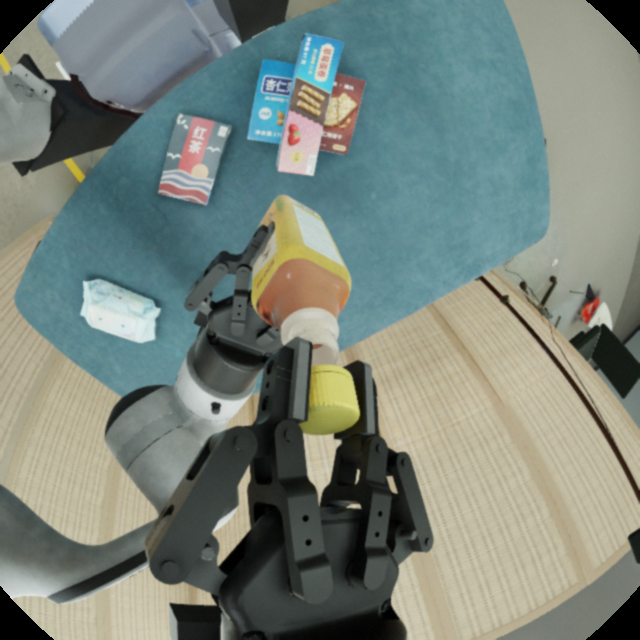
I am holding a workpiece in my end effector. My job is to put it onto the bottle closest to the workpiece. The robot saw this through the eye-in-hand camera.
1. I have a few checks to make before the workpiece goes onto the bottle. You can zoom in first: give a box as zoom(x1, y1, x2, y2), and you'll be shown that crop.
zoom(240, 310, 390, 460)
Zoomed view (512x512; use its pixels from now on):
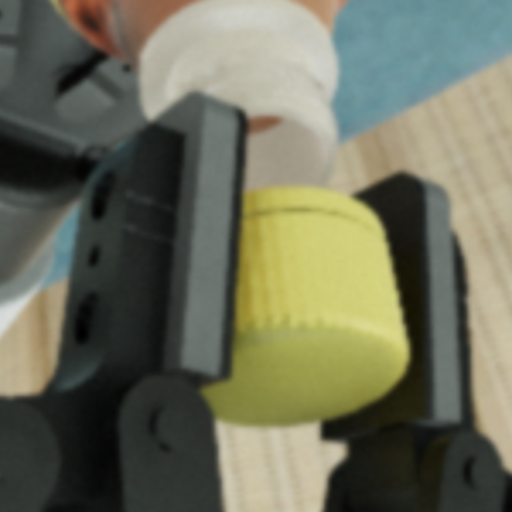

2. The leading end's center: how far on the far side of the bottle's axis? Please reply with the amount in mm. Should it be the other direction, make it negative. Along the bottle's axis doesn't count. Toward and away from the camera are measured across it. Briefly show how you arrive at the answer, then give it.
Leading end at [275, 249], bottle at [257, 167]
Gap along the axis ≈ 16.4 mm
Pushed straight on, it lands at [257, 166]
Its miss has a component of 1.5 px towards the camera
Scale that way ≈ 4.42 px/mm
Offset = 1.5 / 4.42 = 0.3 mm
Answer: -0.3

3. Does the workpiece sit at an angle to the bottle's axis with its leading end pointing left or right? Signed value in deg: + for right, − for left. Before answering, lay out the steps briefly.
Leading end at [275, 249]
20 mm back along its center line: [292, 376]
If it were straight, that would be at [301, 369]
The difference has a component of 9.8 px left
At about 7.8 px/mm, that's 9.8 / 7.8 = 1.3 mm
Its tail end leans asin(1.3 / 20) = 4° that way, so its leading end points right
Answer: 4

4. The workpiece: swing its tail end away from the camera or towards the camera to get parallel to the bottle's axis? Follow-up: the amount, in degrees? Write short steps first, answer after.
If it were straight, the workpiece would be seen about 53° from end-on
It's seen about 57° from end-on
Its tail end leans 57 - 53 = 4° away from the camera, so its leading end points towards the camera
Answer: towards, 4 degrees

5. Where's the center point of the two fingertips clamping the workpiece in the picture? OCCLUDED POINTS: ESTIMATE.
[288, 202]

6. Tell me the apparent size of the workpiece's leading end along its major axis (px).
220 px

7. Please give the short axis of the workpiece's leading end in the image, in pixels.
120 px

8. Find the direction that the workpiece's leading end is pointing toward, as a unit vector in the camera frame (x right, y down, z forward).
[-0.11, -0.69, 0.72]
